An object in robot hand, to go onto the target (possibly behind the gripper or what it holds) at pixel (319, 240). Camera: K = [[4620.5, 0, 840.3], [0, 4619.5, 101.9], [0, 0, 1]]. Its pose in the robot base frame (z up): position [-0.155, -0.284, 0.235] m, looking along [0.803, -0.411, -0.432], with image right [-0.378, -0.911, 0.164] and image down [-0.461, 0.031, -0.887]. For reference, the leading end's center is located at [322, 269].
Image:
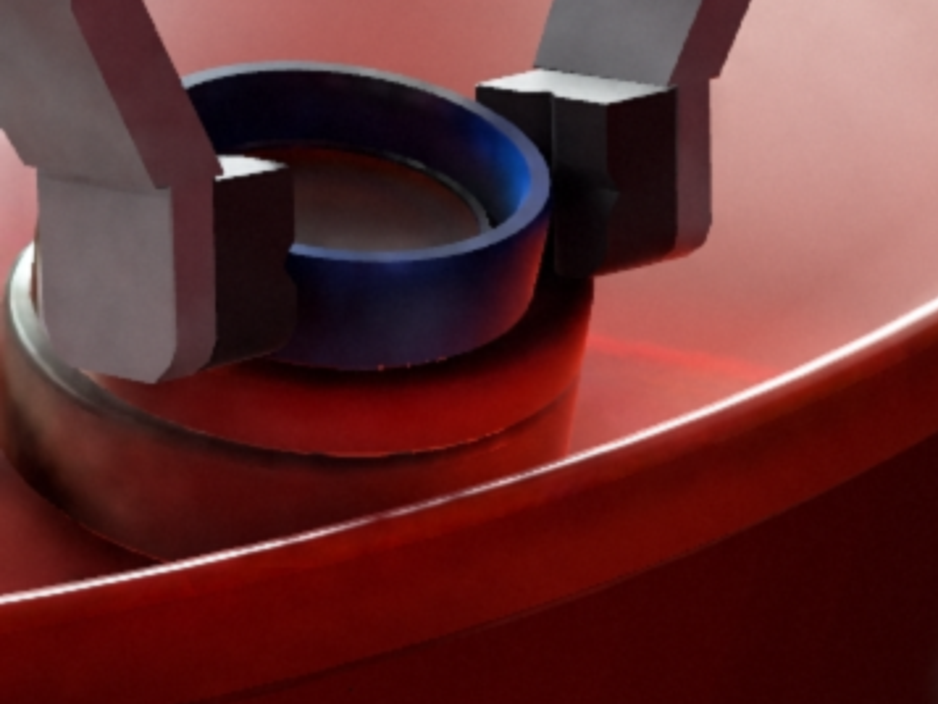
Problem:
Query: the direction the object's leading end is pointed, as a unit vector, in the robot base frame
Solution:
[-0.01, 0.00, -1.00]
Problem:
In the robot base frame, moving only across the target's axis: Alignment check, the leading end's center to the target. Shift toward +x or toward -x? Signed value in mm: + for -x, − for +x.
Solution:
-8.3
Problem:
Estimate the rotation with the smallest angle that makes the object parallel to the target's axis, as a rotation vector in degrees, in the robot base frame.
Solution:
[0, 0, 0]
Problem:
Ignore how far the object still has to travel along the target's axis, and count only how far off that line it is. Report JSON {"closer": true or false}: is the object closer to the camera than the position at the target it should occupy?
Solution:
{"closer": true}
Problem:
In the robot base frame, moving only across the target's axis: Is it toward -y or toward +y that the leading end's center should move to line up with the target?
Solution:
-y
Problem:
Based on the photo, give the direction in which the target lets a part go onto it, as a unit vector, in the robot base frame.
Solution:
[0.00, 0.00, -1.00]
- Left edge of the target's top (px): [38, 204]
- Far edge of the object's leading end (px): [334, 174]
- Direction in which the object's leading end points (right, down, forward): [-0.16, 0.89, 0.43]
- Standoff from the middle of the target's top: 1.5 mm
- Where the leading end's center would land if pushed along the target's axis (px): [320, 284]
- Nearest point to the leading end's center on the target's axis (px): [321, 226]
